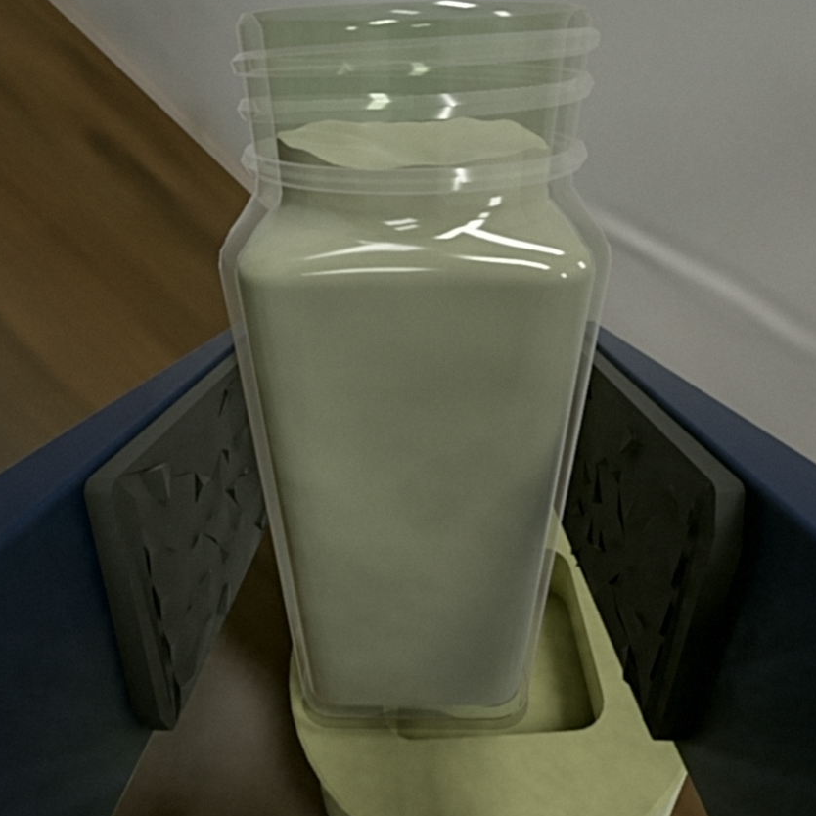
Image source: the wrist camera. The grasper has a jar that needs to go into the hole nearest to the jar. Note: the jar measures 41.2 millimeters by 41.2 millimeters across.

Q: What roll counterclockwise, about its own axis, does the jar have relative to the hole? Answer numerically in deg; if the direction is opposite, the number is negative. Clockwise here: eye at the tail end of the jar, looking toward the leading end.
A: 0

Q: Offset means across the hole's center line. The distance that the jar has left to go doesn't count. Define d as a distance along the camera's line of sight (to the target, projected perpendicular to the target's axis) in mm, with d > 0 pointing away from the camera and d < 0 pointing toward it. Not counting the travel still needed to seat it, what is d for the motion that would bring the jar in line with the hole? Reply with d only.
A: 0.9

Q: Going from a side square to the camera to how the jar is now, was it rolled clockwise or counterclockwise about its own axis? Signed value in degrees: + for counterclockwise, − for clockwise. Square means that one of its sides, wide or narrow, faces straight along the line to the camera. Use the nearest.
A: 0

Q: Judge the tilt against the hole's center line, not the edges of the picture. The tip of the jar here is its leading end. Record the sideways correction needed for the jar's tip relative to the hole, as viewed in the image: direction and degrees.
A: Right, 9°

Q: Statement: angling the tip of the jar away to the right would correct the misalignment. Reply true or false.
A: true

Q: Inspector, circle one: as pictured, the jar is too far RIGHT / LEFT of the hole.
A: Left

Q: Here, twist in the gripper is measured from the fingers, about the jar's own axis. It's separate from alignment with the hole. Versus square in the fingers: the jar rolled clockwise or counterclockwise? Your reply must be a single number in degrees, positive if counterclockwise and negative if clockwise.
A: 1

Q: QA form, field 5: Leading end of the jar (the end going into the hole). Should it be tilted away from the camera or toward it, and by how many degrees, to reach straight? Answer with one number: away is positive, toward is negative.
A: 5°

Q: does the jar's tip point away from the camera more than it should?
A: no
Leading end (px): (414, 629)
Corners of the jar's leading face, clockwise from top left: (325, 555), (502, 555), (534, 730), (296, 728)
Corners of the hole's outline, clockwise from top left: (388, 561), (564, 544), (612, 728), (381, 741)
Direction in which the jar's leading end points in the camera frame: [0.02, 0.82, 0.57]
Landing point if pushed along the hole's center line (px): (419, 649)
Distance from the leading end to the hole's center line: 13.9 mm
